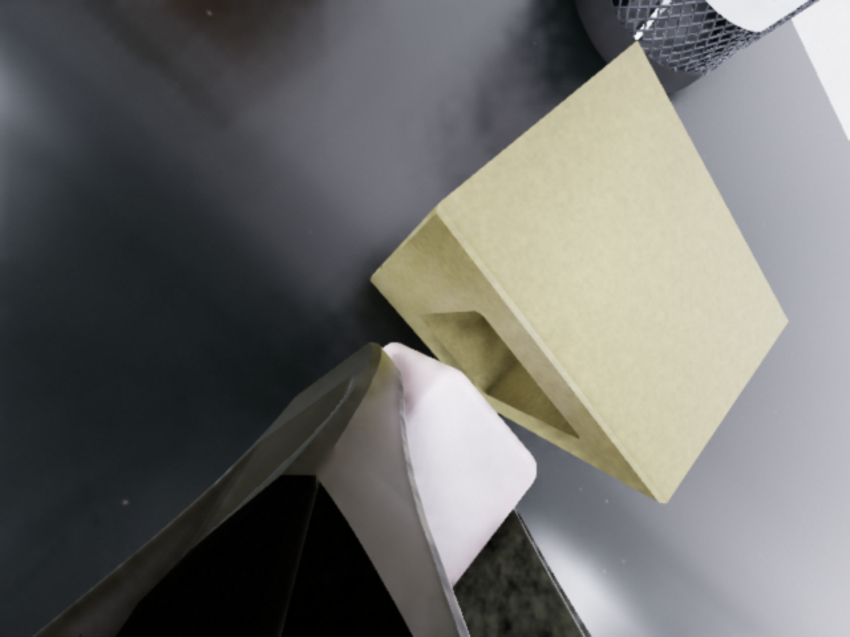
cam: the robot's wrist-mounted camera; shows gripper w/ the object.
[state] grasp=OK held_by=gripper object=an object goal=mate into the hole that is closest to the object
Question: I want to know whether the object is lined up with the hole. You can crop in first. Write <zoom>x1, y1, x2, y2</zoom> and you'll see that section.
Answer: <zoom>350, 210, 670, 530</zoom>
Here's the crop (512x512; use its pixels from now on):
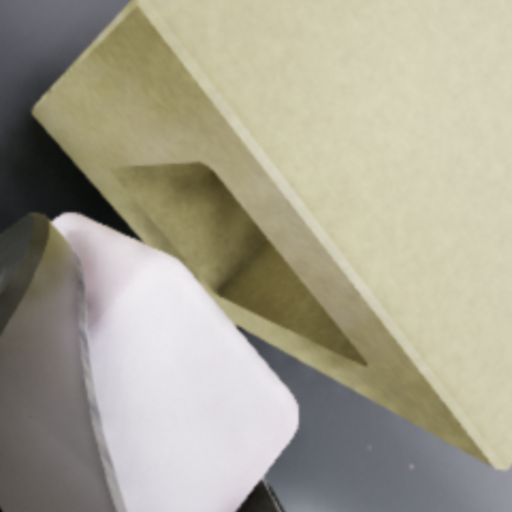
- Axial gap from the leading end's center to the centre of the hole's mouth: 8 mm
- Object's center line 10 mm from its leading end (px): (115, 351)
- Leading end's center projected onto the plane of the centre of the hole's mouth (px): (212, 248)
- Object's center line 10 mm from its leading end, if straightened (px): (114, 350)
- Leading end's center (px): (171, 291)
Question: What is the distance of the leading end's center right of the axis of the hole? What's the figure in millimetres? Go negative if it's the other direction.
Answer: 0
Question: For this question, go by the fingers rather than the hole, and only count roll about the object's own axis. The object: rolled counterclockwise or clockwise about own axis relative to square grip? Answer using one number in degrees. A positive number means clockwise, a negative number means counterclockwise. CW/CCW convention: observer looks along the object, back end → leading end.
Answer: -1
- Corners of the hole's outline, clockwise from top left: (106, 167), (206, 161), (373, 371), (215, 294)
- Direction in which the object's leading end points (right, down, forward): [0.70, -0.67, 0.24]
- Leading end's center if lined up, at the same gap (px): (171, 290)
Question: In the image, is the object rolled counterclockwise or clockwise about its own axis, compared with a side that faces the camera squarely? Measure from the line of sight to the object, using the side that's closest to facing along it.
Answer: Clockwise
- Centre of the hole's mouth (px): (212, 248)
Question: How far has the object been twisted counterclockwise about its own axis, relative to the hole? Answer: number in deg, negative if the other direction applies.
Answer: -6
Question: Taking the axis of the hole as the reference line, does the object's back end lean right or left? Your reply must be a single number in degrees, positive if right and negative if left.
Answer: 1
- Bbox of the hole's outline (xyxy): [106, 161, 373, 371]
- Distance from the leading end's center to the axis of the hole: 0 mm
